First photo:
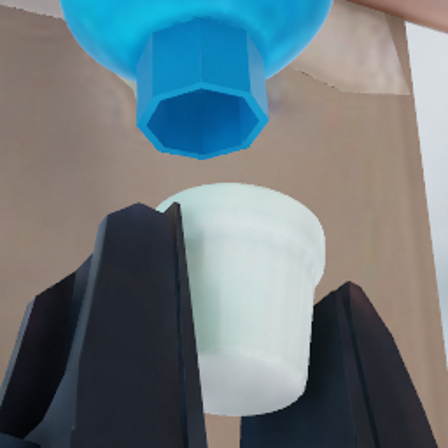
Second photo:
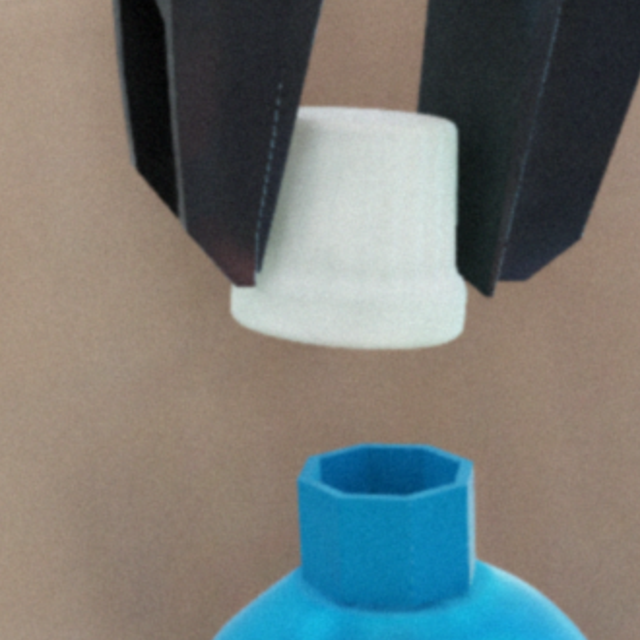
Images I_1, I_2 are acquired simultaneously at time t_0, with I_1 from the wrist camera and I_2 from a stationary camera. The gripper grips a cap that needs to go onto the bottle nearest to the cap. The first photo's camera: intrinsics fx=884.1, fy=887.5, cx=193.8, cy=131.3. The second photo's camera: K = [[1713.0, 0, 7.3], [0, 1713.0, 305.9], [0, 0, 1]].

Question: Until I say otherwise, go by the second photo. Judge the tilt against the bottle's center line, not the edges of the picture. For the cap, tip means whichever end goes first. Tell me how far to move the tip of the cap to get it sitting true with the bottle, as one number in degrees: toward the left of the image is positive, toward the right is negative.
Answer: -7°
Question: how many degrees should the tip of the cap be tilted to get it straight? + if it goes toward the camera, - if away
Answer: -3°
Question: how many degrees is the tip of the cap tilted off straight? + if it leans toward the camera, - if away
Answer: +3°
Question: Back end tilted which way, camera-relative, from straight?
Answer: Away from the camera.
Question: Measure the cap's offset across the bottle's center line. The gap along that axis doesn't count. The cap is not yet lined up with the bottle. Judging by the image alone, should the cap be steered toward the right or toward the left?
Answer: Toward the right
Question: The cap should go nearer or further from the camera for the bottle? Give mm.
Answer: Further, 2 mm.
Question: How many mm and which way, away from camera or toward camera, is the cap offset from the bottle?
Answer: 2 mm toward the camera.
